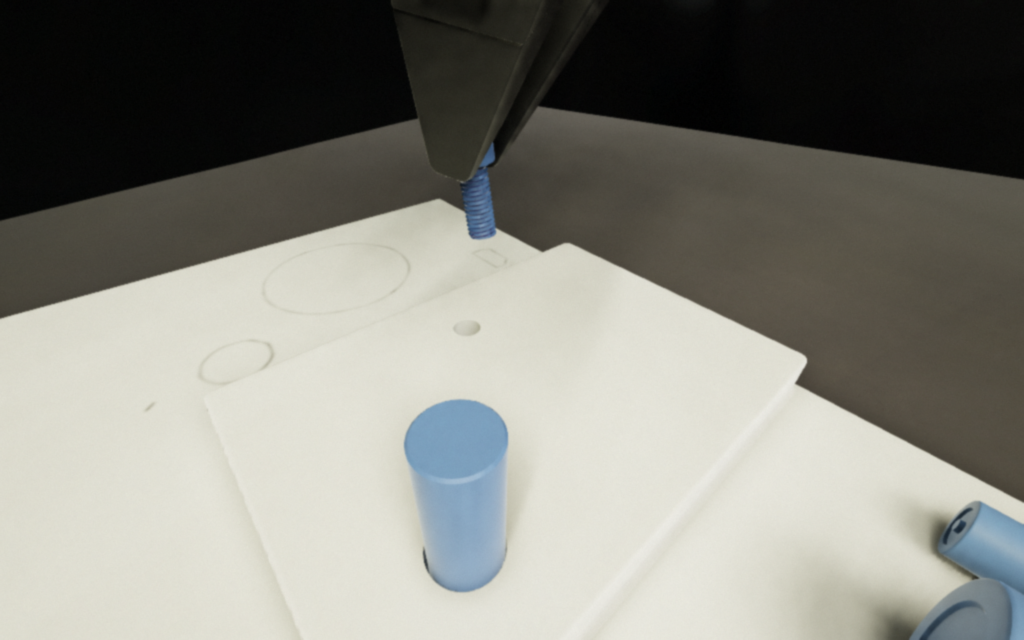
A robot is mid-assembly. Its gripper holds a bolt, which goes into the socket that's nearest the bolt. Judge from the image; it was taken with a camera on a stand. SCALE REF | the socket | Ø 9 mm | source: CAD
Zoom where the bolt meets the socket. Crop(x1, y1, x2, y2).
crop(320, 140, 550, 370)
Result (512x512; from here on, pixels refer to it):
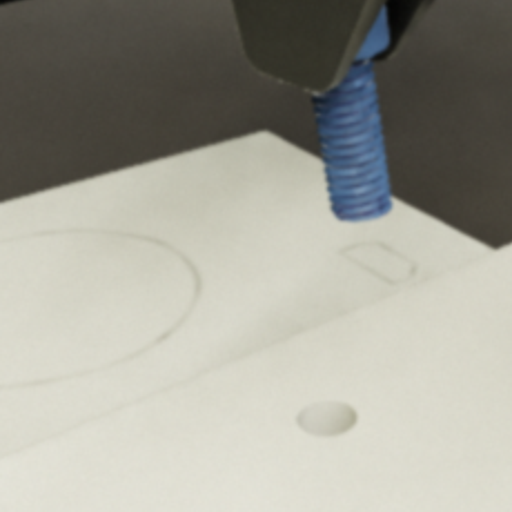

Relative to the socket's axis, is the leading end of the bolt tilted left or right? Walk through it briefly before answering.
Leading end at [362, 209]
10 mm back along its center line: [350, 135]
If it were straight, that would be at [360, 136]
The difference has a component of 9.9 px left
At about 7.96 px/mm, that's 9.9 / 7.96 = 1.2 mm
Its top leans asin(1.2 / 10) = 7° that way, so its leading end points right
Final answer: right

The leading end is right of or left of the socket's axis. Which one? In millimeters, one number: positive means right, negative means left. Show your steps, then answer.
Leading end at [362, 209], socket at [327, 417]
Gap along the axis ≈ 34.2 mm
Pushed straight in, it lands at [366, 415]
Its miss has a component of 39.4 px right
Scale that way ≈ 6.56 px/mm
Offset = 39.4 / 6.56 = 6.0 mm
Final answer: 6.0
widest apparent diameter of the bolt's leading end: 62 px
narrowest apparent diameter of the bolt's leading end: 23 px
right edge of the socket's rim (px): [356, 415]
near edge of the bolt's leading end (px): [362, 221]
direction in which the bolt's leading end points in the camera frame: [0.11, 0.83, 0.55]
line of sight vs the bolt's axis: 68°
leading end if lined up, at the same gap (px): [316, 210]
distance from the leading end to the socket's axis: 6.0 mm
